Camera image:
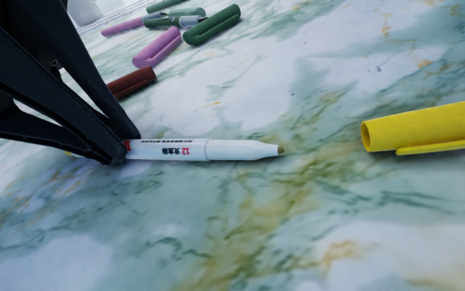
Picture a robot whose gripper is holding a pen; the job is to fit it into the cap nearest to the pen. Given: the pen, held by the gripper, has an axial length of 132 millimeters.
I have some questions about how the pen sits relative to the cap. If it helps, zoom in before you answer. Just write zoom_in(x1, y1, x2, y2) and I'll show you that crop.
zoom_in(190, 40, 390, 240)
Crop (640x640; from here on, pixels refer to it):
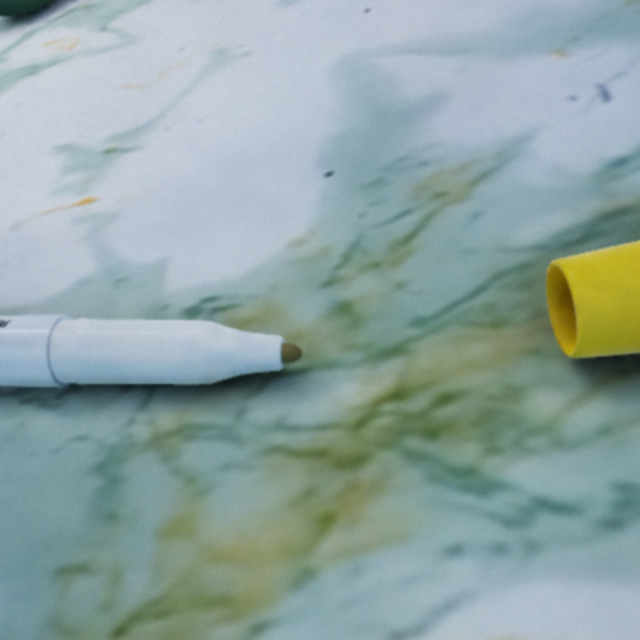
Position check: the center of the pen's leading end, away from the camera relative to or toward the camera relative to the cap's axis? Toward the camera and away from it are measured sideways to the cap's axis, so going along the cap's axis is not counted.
Away
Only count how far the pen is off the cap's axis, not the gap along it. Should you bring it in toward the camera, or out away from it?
In toward the camera
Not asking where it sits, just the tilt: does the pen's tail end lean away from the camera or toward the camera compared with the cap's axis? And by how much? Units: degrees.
Away, 8°
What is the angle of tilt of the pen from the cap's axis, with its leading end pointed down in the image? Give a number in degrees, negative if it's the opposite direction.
9
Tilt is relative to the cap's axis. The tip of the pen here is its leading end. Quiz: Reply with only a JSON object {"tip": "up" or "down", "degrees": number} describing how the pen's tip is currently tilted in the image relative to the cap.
{"tip": "down", "degrees": 9}
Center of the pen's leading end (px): (302, 353)
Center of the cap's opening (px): (561, 309)
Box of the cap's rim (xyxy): [547, 266, 576, 352]
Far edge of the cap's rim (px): (549, 311)
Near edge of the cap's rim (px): (574, 307)
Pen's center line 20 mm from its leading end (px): (149, 351)
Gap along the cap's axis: 27.4 mm
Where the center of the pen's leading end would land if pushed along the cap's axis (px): (553, 313)
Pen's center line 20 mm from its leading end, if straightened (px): (144, 378)
